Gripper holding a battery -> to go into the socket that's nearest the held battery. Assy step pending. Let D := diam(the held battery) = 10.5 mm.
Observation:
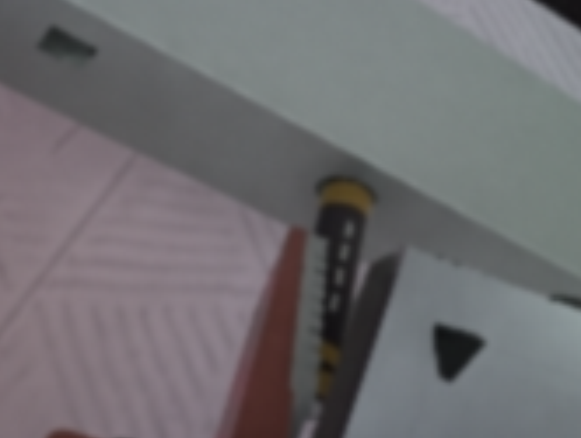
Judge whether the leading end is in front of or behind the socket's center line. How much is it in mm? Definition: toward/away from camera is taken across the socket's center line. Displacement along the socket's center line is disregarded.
5.0 mm in front
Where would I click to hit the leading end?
[348, 191]
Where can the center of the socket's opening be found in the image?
[345, 193]
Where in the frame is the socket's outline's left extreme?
[315, 186]
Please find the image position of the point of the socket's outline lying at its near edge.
[349, 177]
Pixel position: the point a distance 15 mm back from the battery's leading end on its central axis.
[334, 256]
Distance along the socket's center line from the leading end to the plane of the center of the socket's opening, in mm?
2.2 mm
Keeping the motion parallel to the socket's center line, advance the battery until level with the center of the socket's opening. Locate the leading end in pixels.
[350, 182]
